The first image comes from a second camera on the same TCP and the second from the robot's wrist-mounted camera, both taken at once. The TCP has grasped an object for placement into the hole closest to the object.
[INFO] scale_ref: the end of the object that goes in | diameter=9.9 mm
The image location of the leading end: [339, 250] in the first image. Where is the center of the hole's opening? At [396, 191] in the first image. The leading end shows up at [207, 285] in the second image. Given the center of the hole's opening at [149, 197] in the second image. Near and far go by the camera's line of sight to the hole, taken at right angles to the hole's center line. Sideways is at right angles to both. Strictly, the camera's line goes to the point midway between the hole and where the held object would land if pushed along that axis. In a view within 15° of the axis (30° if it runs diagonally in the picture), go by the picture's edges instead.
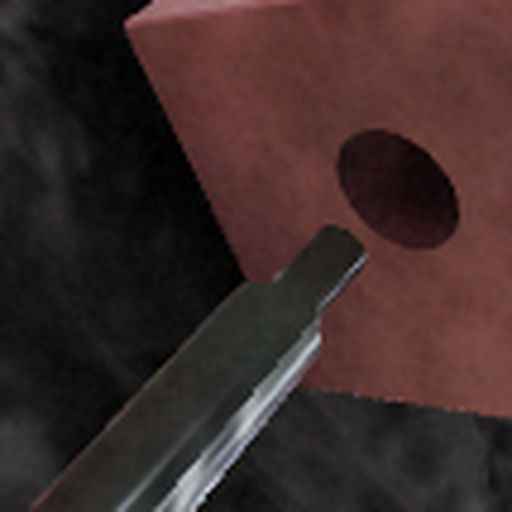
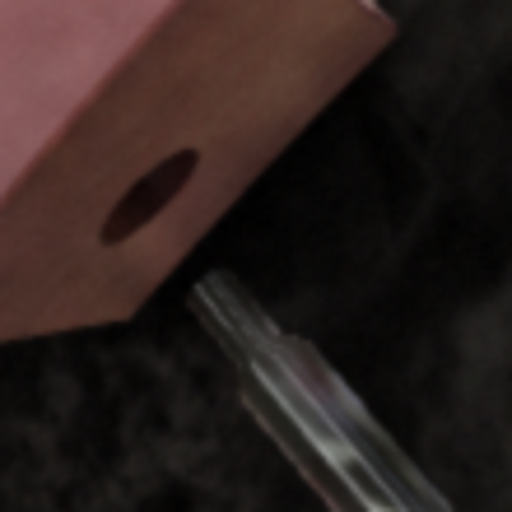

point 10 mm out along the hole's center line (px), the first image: [345, 243]
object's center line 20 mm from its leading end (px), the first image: [235, 370]
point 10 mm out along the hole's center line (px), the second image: [204, 257]
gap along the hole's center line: 13.1 mm
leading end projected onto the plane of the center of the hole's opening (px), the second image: [134, 205]
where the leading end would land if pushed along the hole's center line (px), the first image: [407, 180]

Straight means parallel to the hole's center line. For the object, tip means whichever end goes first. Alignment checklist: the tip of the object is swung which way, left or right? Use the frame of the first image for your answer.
left

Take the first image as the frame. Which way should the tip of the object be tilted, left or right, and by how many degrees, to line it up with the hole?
Right, 2.2 degrees

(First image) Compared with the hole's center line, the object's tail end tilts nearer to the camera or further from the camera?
nearer

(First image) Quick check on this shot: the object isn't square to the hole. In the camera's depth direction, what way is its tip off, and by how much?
Away from the camera, 7.1°

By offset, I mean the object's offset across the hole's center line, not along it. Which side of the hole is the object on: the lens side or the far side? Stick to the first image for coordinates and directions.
the lens side

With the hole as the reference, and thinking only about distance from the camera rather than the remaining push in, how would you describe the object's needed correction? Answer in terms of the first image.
Further from the camera

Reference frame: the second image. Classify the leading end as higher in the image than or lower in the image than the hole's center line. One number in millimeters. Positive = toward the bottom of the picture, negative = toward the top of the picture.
+2.0
